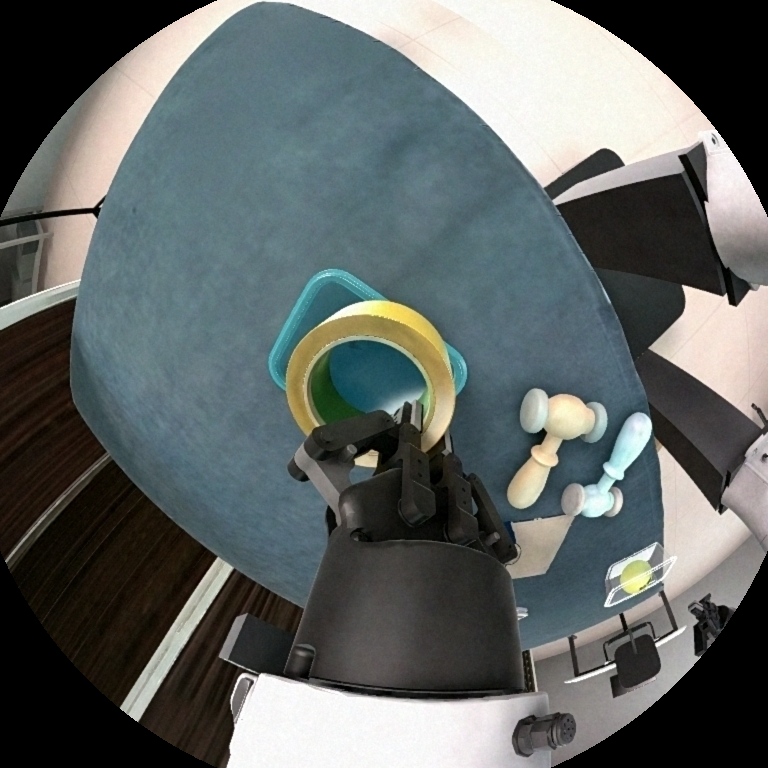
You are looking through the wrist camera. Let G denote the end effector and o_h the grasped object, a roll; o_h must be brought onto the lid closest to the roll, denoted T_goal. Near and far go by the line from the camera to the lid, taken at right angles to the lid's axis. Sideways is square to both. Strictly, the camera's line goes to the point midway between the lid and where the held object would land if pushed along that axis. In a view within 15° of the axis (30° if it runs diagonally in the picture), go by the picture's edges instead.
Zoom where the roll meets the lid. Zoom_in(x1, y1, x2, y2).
zoom_in(200, 70, 620, 490)
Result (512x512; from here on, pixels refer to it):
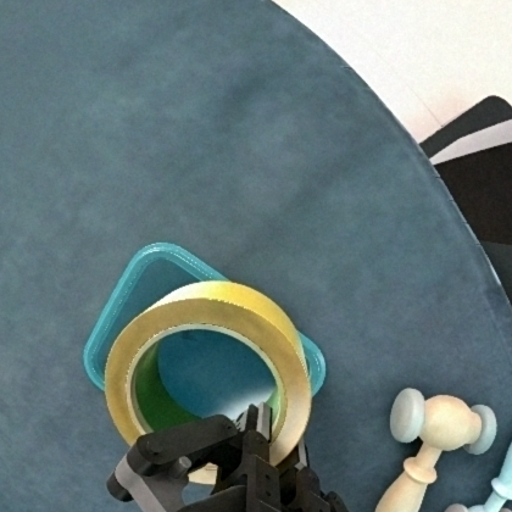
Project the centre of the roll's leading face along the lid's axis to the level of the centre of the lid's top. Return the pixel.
(218, 363)
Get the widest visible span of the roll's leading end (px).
170 px
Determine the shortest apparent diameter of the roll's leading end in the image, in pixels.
156 px
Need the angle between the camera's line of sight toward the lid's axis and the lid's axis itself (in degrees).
26 degrees
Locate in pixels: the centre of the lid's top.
(195, 369)
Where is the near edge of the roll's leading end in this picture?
(254, 289)
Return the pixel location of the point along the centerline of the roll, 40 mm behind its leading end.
(205, 397)
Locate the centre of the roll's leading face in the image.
(217, 367)
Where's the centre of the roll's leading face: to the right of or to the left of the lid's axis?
right
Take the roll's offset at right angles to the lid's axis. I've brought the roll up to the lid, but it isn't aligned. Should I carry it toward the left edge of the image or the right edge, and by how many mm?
The left edge, 12 mm
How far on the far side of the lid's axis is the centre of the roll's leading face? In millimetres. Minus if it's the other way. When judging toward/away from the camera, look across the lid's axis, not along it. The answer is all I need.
-10
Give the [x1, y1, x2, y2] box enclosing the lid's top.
[76, 235, 335, 475]
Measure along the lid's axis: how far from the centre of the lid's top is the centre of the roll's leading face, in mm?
5 mm
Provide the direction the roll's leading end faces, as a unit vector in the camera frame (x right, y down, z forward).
[0.13, -0.43, 0.90]
